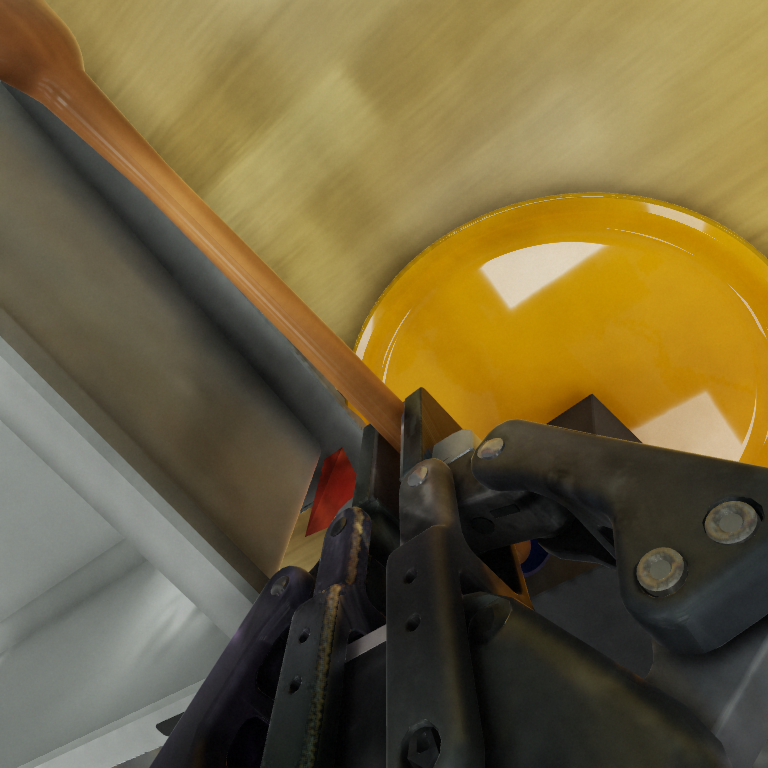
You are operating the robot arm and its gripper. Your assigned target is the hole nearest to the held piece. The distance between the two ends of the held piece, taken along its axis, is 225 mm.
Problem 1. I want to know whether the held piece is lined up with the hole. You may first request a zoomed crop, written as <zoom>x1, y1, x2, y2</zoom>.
<zoom>460, 510, 590, 640</zoom>
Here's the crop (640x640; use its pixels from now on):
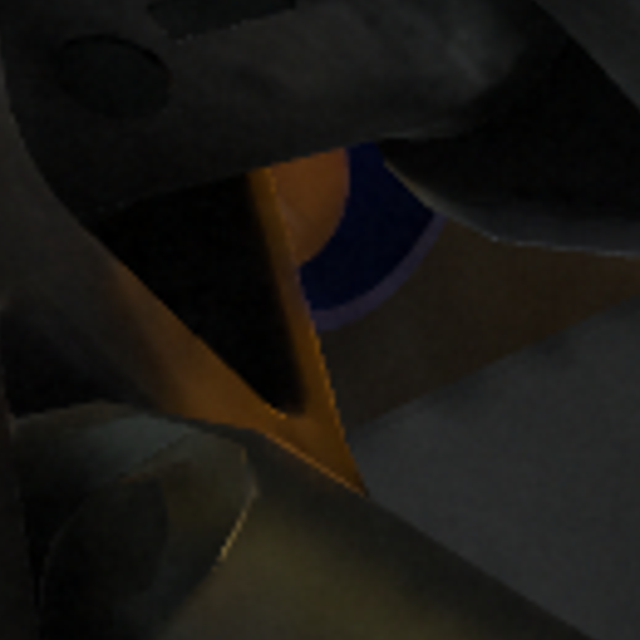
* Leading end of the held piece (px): [310, 215]
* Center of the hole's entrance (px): [358, 184]
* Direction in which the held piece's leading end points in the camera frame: [0.65, 0.68, 0.34]
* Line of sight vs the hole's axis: 59 deg
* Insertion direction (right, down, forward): [0.73, 0.66, 0.18]
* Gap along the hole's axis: 3 mm
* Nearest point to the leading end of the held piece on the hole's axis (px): [322, 152]

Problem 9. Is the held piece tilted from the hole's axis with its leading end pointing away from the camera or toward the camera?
Away

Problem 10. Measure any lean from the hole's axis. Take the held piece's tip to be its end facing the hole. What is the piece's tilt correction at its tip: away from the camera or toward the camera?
The tip needs 10° toward the camera.

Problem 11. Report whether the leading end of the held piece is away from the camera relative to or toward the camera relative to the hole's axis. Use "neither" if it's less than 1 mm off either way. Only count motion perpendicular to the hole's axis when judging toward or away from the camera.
Toward
